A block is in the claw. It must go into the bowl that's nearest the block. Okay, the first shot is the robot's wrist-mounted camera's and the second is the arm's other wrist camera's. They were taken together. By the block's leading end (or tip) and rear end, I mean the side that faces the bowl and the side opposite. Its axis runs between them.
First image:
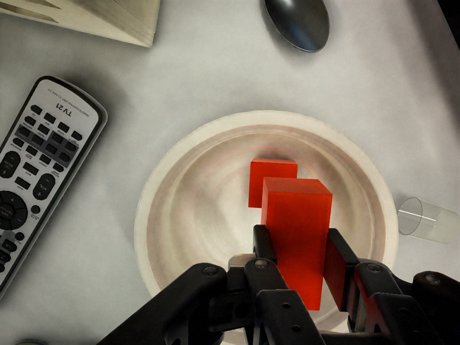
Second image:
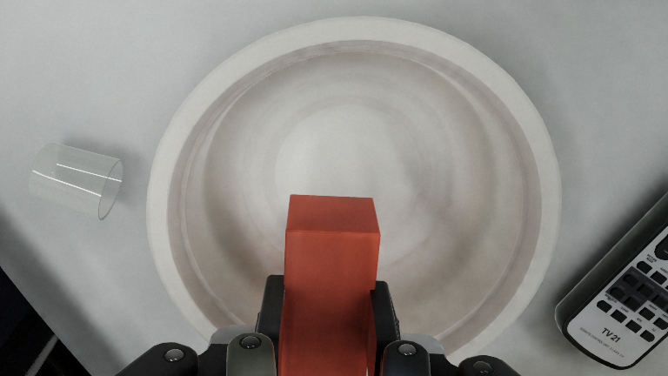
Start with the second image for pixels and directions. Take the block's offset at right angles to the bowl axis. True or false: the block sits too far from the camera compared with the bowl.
True
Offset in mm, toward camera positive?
-11 mm
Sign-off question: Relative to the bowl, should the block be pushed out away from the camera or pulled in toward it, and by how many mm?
In toward the camera, 11 mm
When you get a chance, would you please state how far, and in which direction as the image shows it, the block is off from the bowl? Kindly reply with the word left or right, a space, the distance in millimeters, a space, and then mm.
left 13 mm
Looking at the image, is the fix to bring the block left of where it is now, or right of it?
The fix is to bring it right.
